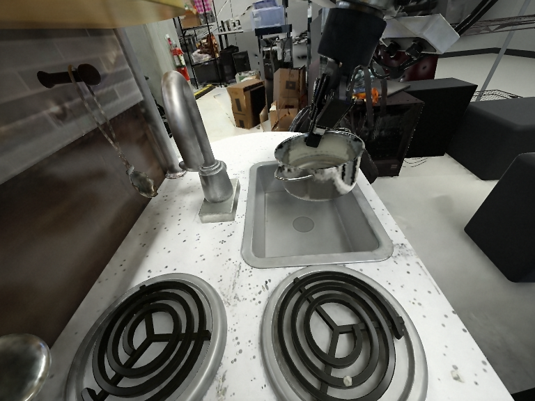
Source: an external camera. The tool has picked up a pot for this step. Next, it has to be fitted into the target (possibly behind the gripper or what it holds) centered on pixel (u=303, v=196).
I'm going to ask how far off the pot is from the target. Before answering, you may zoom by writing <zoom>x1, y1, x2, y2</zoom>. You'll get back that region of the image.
<zoom>230, 70, 490, 330</zoom>
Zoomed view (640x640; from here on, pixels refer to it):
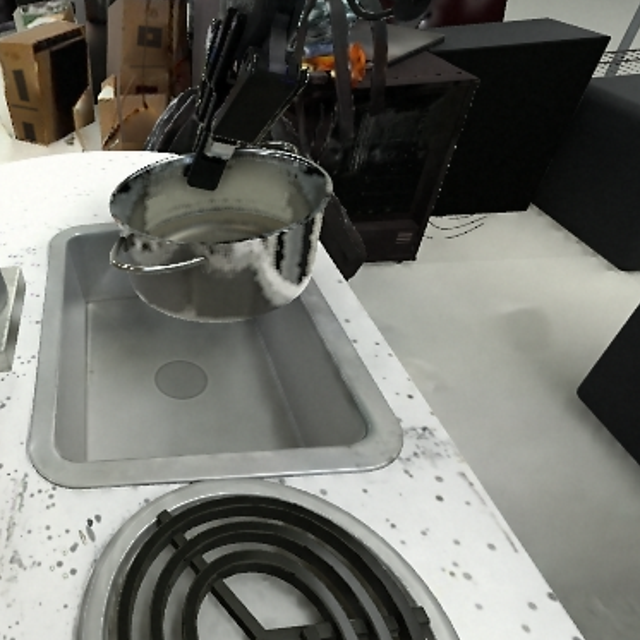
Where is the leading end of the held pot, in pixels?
[217, 274]
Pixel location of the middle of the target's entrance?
[180, 310]
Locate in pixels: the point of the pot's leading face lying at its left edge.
[140, 277]
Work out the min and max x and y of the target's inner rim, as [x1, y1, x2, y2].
[53, 218, 377, 463]
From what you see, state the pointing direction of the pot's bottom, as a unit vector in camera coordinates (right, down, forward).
[0.17, 0.78, 0.61]
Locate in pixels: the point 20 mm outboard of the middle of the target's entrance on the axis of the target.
[181, 286]
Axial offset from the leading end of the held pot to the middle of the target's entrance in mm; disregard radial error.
12.9 mm
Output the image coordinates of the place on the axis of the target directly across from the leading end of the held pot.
[181, 295]
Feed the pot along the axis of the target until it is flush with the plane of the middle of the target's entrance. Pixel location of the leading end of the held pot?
[216, 289]
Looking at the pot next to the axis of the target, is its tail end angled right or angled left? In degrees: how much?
Left, 5°
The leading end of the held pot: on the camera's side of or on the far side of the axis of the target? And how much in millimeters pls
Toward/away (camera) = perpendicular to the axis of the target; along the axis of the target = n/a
Far side, 24.6 mm
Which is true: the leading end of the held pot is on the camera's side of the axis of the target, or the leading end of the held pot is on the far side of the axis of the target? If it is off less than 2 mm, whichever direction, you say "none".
Far side
